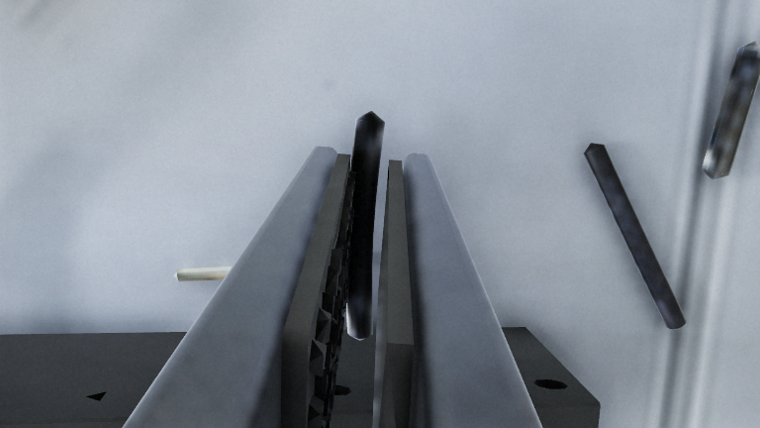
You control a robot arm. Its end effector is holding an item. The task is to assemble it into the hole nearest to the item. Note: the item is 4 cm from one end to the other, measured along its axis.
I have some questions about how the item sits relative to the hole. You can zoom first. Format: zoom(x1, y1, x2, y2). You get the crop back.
zoom(230, 118, 540, 428)
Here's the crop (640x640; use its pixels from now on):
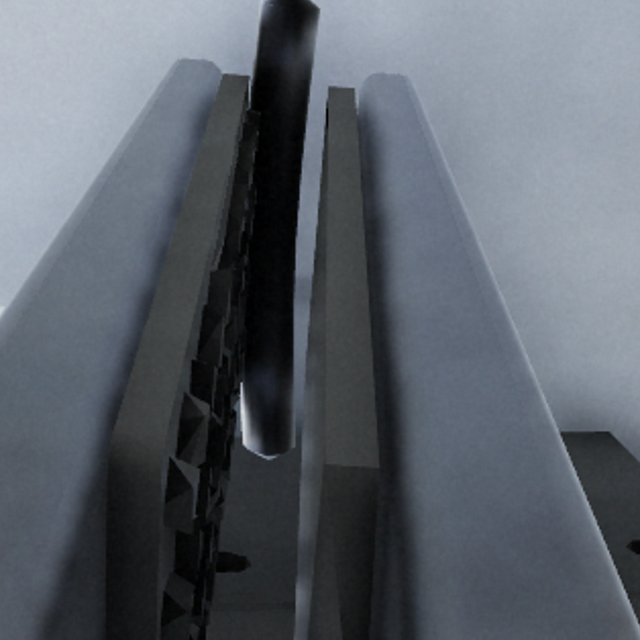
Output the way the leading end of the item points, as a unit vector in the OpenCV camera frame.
[-0.05, 0.94, 0.34]
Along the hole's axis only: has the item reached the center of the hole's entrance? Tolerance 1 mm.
no
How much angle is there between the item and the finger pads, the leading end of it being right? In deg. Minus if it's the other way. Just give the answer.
+1
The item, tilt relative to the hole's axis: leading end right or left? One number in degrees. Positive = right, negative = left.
-1
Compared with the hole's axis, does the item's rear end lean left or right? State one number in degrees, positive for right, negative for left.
+1
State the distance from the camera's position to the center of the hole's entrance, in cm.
10.6 cm
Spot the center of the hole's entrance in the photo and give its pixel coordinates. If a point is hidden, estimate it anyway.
(216,561)
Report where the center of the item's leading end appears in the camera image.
(267,459)
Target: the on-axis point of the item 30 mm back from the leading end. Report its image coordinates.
(282,115)
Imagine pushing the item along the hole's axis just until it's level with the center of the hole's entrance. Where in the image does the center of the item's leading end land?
(264,561)
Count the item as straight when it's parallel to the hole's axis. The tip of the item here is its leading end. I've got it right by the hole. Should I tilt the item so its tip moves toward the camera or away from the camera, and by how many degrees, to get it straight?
Tip toward the camera, 10°
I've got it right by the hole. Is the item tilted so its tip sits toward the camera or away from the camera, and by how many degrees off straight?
Tip away from the camera, 10°
